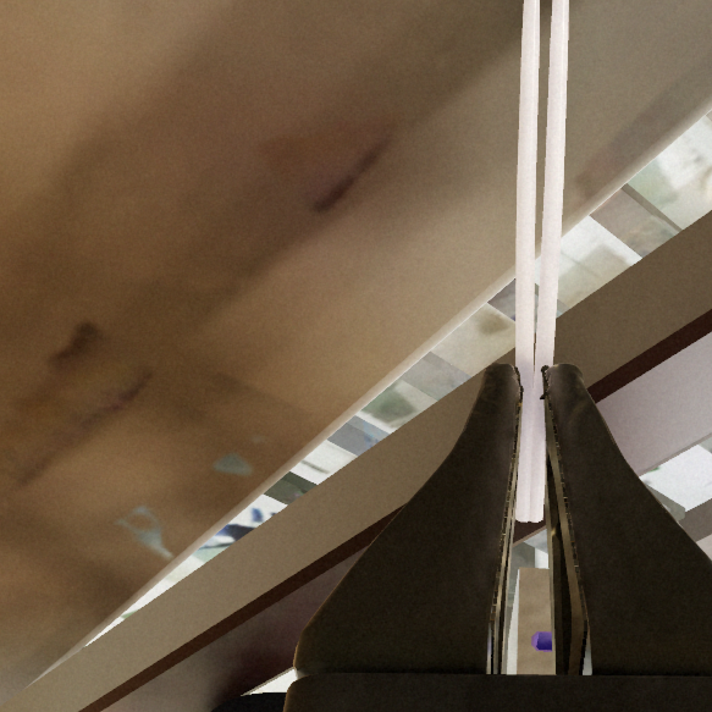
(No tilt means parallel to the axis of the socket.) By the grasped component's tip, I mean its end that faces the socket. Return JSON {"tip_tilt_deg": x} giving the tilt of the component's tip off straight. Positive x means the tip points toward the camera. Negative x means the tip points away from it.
{"tip_tilt_deg": 27}
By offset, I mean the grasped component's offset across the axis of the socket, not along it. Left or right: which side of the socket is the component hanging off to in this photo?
left
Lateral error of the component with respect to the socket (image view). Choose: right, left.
Left
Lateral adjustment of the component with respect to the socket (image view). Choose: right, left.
Right
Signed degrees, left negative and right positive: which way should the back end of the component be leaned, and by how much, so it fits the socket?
+7°
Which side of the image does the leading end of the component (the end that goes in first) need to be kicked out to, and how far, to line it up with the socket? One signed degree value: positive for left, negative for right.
7°
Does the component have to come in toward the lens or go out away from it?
out
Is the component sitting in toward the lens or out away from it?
in
